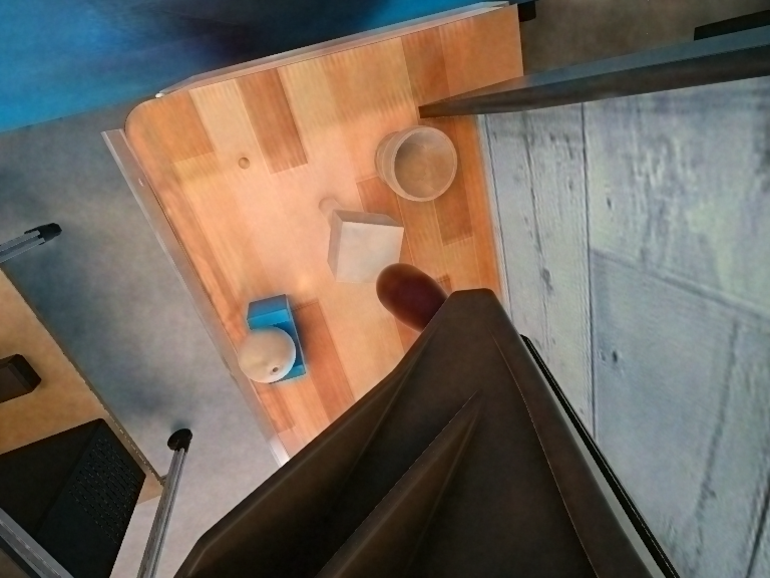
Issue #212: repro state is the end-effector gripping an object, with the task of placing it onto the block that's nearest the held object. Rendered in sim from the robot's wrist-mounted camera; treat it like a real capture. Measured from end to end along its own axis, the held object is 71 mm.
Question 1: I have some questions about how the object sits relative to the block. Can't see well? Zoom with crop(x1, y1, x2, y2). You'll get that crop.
crop(290, 170, 480, 360)
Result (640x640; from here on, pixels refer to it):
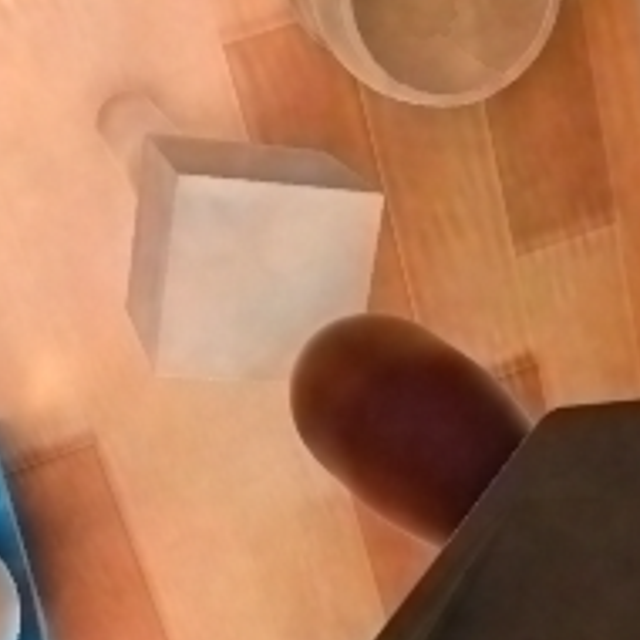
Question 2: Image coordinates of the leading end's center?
(353, 379)
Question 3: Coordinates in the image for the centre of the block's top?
(270, 285)
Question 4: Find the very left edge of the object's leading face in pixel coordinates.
(284, 388)
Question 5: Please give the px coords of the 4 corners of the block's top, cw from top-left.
(176, 171), (387, 192), (355, 388), (153, 377)
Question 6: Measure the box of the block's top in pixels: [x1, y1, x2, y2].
[153, 171, 387, 388]
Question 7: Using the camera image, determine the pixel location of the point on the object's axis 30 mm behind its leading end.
(465, 471)
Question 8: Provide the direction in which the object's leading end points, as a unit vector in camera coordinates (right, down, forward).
[-0.33, -0.30, 0.90]
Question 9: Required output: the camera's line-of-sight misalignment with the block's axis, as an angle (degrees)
21 degrees
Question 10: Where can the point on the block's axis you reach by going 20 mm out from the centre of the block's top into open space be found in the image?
(308, 332)
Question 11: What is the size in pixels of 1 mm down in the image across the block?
7.2
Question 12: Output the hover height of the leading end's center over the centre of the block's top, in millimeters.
31 mm
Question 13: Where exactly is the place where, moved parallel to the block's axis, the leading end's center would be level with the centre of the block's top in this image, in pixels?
(288, 300)
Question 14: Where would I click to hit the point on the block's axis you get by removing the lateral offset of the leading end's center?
(332, 362)
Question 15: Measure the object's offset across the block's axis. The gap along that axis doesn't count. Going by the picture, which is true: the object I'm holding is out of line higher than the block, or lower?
lower
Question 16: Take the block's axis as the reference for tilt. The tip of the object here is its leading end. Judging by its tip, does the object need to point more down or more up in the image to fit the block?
up
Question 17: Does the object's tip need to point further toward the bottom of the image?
No
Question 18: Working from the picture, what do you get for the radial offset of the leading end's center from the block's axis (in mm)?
3 mm
